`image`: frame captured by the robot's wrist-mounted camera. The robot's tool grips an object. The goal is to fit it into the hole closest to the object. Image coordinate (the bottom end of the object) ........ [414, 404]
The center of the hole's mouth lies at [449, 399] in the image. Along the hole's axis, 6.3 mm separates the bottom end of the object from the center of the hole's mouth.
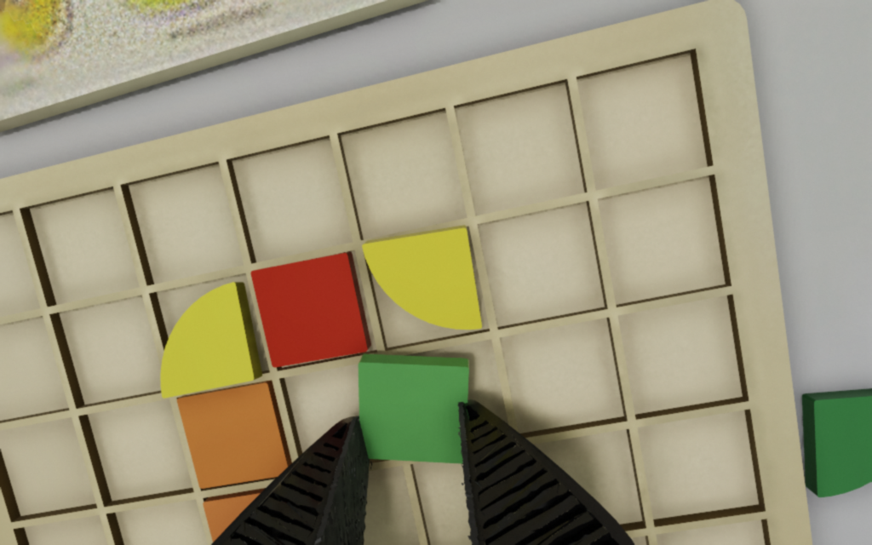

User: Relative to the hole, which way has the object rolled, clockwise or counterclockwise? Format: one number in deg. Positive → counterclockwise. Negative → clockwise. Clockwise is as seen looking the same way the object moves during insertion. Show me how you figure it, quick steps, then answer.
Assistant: Across its leading end, its midline runs from [362, 401] to [466, 406]
Matched to the hole, that would run from [364, 412] to [465, 395]
So it's rolled about 14° clockwise
So: -14
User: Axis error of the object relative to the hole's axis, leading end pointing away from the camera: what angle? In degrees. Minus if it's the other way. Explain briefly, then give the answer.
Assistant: If it were straight, the object would be seen about 22° from end-on
It's seen about 30° from end-on
Its back end leans 30 - 22 = 8° farther from the camera, so its leading end points closer to the camera
So: -8
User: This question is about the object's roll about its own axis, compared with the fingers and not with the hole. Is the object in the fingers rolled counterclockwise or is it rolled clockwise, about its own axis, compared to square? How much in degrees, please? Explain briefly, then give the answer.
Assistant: Across its leading end, its midline runs from [362, 401] to [466, 406]
Square in the fingers, that would run from [364, 411] to [466, 396]
So it's rolled about 12° clockwise
So: 12° clockwise
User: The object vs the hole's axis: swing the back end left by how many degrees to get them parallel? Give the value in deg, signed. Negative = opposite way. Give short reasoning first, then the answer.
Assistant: Leading end at [414, 404]
10 mm back along its center line: [410, 426]
If it were straight, that would be at [409, 420]
The difference has a component of 2.5 px right
At about 4.28 px/mm, that's 2.5 / 4.28 = 0.6 mm
Its back end leans asin(0.6 / 10) = 3° that way, so its leading end points left
So: 3
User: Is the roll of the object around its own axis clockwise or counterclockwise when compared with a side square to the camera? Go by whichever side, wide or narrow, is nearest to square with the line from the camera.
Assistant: counterclockwise
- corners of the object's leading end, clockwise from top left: [362, 353], [468, 358], [465, 452], [363, 446]
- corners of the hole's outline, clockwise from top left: [386, 357], [491, 338], [512, 440], [408, 457]
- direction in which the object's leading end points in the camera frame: [0.06, -0.26, 0.96]
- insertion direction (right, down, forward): [0.08, -0.11, 0.99]
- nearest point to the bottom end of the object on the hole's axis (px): [447, 408]
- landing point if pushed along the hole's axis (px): [417, 395]
